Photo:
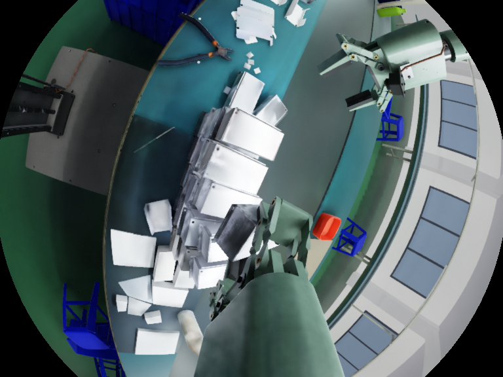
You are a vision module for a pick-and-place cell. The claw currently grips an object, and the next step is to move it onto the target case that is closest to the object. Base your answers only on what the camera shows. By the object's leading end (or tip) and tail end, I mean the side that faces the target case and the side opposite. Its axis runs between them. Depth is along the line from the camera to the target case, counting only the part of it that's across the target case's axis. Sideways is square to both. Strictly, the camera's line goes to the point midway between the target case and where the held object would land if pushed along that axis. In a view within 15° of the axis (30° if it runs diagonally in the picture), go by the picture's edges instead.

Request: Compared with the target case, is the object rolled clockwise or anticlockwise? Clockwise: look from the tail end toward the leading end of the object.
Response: anticlockwise
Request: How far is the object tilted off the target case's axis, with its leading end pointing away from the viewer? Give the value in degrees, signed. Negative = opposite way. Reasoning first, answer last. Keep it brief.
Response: Leading end at [253, 221]
10 mm back along its center line: [258, 226]
If it were straight, that would be at [257, 225]
The difference has a component of 2.1 px away from the viewer
At about 0.57 px/mm, that's 2.1 / 0.57 = 3.7 mm
Its tail end leans asin(3.7 / 10) = 22° that way, so its leading end points toward the viewer
=> -22
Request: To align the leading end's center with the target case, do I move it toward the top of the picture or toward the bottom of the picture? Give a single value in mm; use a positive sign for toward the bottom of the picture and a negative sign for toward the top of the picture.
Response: +2.5
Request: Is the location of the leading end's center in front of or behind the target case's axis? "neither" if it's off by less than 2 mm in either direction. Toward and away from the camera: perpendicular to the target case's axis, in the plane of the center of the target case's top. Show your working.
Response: Leading end at [253, 221], target case at [233, 205]
Gap along the axis ≈ 68.4 mm
Pushed straight on, it lands at [230, 201]
Its miss has a component of 5.2 px toward the viewer
Scale that way ≈ 0.52 px/mm
Offset = 5.2 / 0.52 = 10.0 mm
=> in front
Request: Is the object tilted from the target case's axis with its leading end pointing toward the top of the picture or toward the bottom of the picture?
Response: up
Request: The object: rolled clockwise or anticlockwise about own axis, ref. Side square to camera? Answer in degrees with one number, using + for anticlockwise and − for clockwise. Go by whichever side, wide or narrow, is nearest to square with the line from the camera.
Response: +28
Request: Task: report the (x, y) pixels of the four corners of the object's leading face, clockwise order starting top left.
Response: [232, 203], [284, 204], [265, 232], [211, 242]
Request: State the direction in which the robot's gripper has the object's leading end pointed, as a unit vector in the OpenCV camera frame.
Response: [-0.64, -0.55, 0.54]
